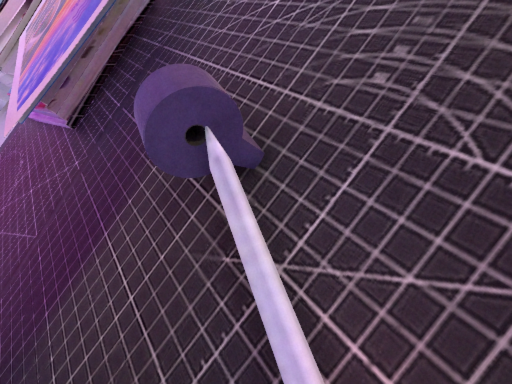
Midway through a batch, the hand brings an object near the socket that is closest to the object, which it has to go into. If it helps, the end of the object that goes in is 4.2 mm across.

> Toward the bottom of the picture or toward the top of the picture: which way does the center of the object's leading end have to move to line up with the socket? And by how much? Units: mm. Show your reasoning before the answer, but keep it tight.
Leading end at (206, 127), socket at (196, 135)
Gap along the axis ≈ 0.8 mm
Pushed straight in, it lands at (205, 126)
Its miss has a component of 7.7 px toward the top of the picture
Scale that way ≈ 2.92 px/mm
Offset = 7.7 / 2.92 = 2.6 mm
=> down, 2.6 mm
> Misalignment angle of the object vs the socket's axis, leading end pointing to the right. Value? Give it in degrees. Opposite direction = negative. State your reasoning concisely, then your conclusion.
Leading end at (206, 127)
50 mm back along its center line: (256, 256)
If it were straight, that would be at (274, 229)
The difference has a component of 17.0 px to the left
At about 4.51 px/mm, that's 17.0 / 4.51 = 3.8 mm
Its tail end leans asin(3.8 / 50) = 4° that way, so its leading end points to the right
=> +4
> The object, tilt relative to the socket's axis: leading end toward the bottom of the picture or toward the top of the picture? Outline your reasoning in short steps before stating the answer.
Leading end at (206, 127)
50 mm back along its center line: (256, 256)
If it were straight, that would be at (274, 229)
The difference has a component of 24.0 px toward the bottom of the picture
At about 3.38 px/mm, that's 24.0 / 3.38 = 7.1 mm
Its tail end leans asin(7.1 / 50) = 8° that way, so its leading end points toward the top of the picture
=> up
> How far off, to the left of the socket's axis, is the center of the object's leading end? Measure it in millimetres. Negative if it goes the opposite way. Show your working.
Leading end at (206, 127), socket at (196, 135)
Gap along the axis ≈ 0.8 mm
Pushed straight in, it lands at (205, 126)
Its miss has a component of 10.1 px to the right
Scale that way ≈ 3.18 px/mm
Offset = 10.1 / 3.18 = 3.2 mm
=> -3.2
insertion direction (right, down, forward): [-0.38, -0.55, 0.74]
